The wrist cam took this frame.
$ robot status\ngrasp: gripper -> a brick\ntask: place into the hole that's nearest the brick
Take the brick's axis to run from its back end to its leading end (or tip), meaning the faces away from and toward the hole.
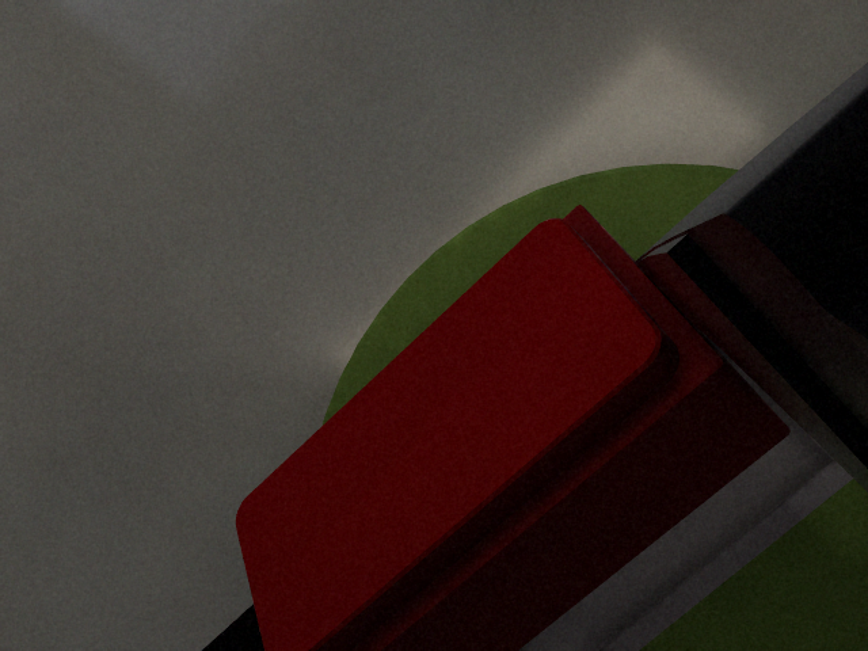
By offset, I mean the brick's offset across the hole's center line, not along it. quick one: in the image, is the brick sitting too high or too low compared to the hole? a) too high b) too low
b
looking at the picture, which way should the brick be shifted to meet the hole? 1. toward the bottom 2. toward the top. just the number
2
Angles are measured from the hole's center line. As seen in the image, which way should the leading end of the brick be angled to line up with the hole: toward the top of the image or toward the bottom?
top
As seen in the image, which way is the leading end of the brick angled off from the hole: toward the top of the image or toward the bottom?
bottom
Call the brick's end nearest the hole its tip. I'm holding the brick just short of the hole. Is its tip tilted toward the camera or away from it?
Toward the camera.
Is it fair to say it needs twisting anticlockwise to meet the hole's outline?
Yes
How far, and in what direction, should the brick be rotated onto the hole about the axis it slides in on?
2 degrees counterclockwise
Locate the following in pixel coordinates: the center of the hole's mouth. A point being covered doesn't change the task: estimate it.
(611, 508)
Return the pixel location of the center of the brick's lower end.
(527, 503)
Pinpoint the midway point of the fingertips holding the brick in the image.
(479, 449)
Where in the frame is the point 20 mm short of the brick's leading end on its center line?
(436, 451)
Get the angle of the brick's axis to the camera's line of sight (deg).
38 degrees
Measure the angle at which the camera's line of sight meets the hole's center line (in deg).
17 degrees
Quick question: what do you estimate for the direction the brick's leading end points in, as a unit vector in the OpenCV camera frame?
[0.61, 0.44, 0.66]
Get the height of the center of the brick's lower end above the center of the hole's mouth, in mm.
36.2 mm
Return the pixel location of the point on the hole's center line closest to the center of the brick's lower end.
(533, 481)
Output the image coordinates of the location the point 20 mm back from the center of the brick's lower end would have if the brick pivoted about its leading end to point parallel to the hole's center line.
(463, 484)
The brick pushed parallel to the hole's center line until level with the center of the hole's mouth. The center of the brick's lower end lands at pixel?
(607, 525)
